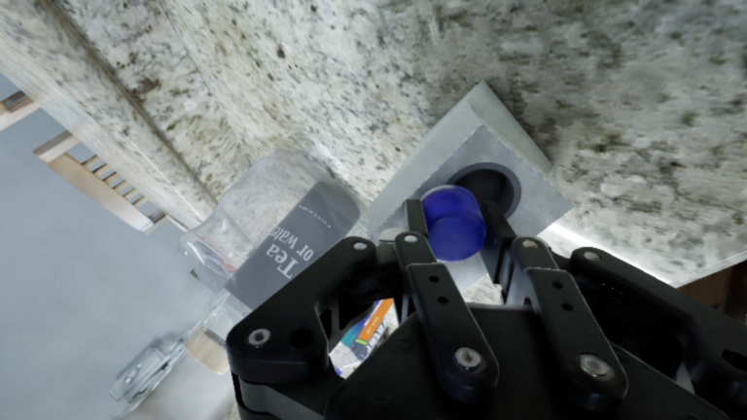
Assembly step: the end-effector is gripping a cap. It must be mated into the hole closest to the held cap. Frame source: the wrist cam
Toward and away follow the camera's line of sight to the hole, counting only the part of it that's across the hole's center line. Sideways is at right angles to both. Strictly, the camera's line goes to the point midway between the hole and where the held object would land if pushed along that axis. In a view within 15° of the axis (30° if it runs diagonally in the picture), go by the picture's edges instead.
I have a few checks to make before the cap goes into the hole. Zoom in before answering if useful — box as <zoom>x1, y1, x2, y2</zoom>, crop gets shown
<zoom>370, 70, 620, 320</zoom>
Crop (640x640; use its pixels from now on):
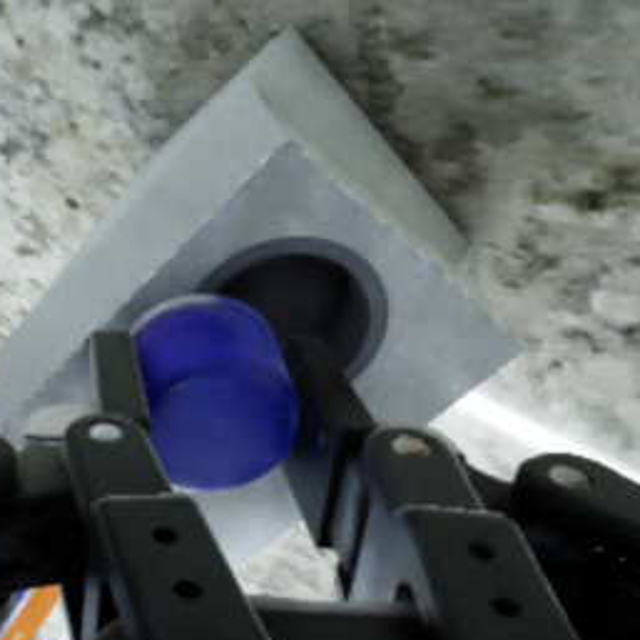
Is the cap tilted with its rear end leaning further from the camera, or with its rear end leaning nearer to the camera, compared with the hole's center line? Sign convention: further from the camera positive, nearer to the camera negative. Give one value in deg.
-1
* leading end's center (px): (196, 363)
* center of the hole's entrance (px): (283, 329)
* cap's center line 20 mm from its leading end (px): (211, 423)
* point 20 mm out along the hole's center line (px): (309, 388)
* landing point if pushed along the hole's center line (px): (195, 358)
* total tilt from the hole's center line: 1 degree
